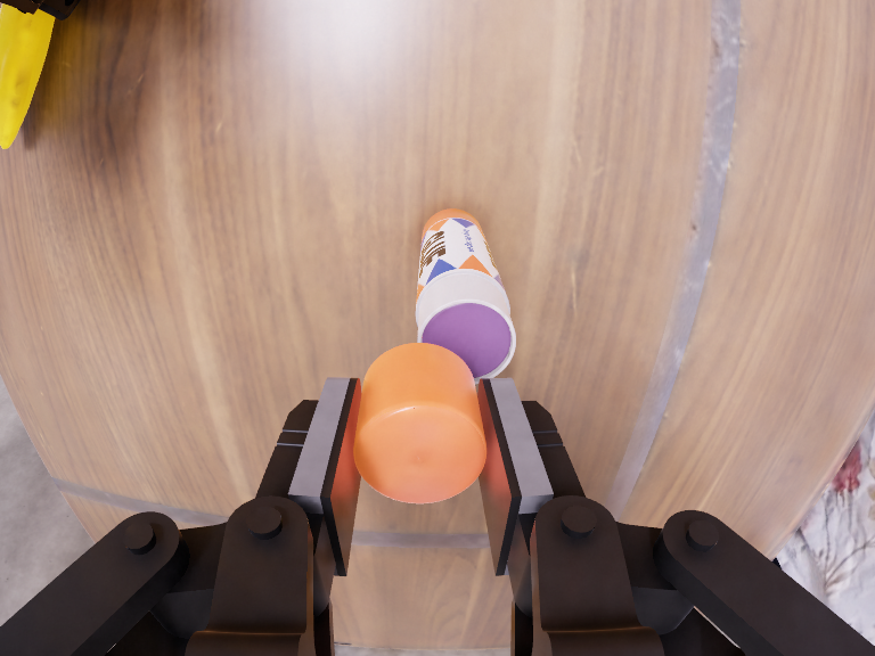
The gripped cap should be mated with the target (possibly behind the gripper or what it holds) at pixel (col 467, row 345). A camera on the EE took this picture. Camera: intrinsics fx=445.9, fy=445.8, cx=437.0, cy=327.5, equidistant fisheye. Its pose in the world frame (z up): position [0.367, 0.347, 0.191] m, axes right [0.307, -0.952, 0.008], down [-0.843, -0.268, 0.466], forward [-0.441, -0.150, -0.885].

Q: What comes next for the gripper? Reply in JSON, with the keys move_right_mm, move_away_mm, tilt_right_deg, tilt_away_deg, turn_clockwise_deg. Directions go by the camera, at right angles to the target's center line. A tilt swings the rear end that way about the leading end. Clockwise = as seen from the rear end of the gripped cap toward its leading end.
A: {"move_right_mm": 12.2, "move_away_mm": -7.7, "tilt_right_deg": -2, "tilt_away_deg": 4, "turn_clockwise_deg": 0}
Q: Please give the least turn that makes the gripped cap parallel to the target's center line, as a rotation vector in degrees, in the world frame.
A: [-1, -5, 0]
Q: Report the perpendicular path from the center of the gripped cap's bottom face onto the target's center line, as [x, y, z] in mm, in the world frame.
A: [11.4, -8.8, 0.0]
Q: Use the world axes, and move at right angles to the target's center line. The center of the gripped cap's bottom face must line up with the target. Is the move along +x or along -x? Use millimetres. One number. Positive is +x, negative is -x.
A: 11
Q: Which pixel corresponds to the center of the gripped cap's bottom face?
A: (419,393)
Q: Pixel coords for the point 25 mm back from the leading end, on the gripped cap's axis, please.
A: (420,461)
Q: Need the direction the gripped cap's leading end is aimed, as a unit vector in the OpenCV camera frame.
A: [-0.05, -0.40, 0.91]
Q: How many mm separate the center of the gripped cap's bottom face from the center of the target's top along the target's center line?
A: 9 mm
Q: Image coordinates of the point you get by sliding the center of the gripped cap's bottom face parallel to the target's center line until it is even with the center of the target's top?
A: (419,372)
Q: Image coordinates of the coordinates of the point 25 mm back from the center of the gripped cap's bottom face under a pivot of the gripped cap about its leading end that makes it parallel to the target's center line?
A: (415,467)
